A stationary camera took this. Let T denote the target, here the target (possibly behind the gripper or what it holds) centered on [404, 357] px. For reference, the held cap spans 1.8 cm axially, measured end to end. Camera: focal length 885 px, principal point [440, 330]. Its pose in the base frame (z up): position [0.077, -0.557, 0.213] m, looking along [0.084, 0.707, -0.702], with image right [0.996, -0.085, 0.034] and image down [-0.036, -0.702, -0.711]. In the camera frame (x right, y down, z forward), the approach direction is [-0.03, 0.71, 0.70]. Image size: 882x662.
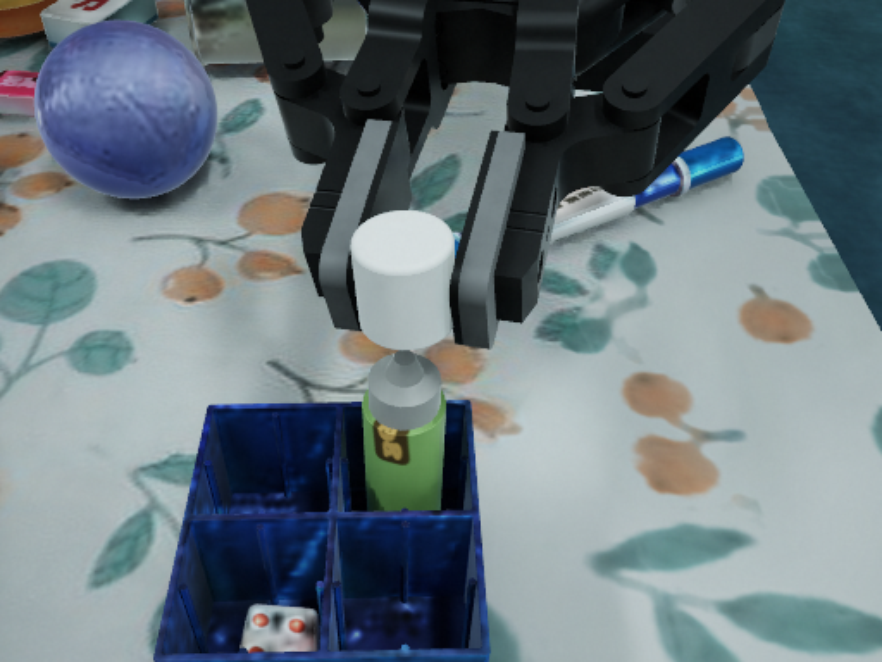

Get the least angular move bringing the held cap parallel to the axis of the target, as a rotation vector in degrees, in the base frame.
[2, 3, 0]
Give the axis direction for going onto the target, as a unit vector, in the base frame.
[0.00, 0.00, -1.00]
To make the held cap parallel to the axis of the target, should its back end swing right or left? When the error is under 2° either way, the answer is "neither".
right
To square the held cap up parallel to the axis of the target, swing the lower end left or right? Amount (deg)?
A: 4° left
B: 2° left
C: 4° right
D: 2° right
A
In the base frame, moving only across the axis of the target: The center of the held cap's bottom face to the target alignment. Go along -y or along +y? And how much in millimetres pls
+y, 5.3 mm
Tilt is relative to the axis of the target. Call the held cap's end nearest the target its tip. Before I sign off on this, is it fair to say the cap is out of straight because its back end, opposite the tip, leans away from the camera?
Yes
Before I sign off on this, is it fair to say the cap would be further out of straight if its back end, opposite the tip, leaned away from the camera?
Yes
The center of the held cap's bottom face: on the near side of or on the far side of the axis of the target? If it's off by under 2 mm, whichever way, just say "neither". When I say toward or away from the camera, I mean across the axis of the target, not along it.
near side
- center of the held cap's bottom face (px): [408, 318]
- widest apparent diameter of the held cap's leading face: 96 px
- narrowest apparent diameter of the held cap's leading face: 64 px
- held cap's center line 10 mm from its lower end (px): [404, 275]
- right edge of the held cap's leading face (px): [456, 316]
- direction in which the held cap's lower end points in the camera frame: [0.03, 0.74, 0.67]
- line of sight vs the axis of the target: 44°
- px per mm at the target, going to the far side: 3.6
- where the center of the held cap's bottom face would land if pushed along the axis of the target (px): [407, 376]
